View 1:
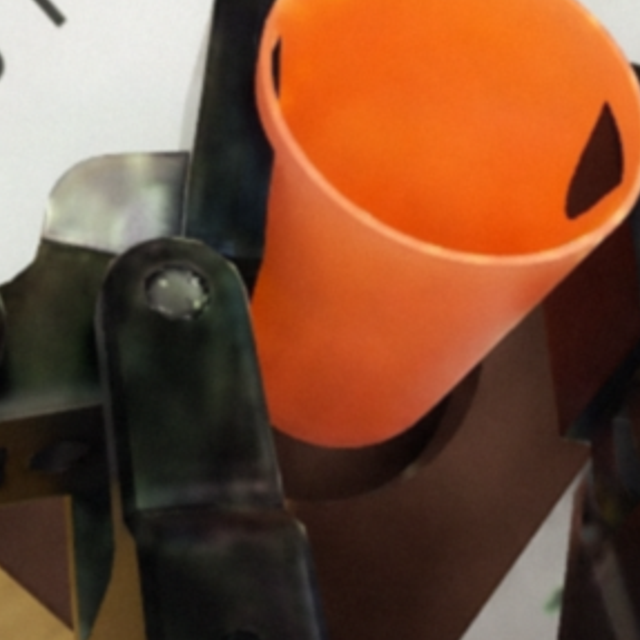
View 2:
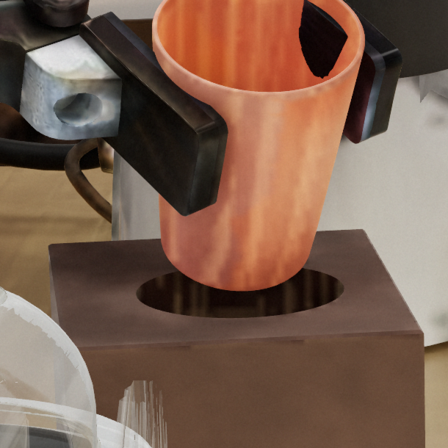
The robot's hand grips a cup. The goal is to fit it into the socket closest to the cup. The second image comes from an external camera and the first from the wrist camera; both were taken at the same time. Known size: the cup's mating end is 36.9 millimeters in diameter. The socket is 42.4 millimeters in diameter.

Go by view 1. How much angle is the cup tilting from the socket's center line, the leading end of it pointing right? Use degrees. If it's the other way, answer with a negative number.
-11.9
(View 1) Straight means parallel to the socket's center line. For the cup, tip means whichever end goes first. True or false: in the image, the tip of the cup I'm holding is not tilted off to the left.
False
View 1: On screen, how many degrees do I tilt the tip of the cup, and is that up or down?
22.1°, up
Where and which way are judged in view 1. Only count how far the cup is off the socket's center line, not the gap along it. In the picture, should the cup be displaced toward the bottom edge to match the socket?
No
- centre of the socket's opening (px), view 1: (328, 339)
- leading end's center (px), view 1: (332, 339)
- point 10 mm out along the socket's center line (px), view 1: (331, 330)
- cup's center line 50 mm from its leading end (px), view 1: (456, 98)
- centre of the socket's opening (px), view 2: (240, 290)
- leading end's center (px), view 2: (234, 246)
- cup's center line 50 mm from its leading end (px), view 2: (257, 39)
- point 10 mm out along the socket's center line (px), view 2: (238, 241)
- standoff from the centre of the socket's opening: 8.9 mm
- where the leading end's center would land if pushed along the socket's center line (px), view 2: (236, 289)
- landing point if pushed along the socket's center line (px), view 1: (330, 346)
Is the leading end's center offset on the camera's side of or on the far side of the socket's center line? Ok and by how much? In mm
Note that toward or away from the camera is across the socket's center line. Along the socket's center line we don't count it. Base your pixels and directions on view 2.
far side, 0.5 mm
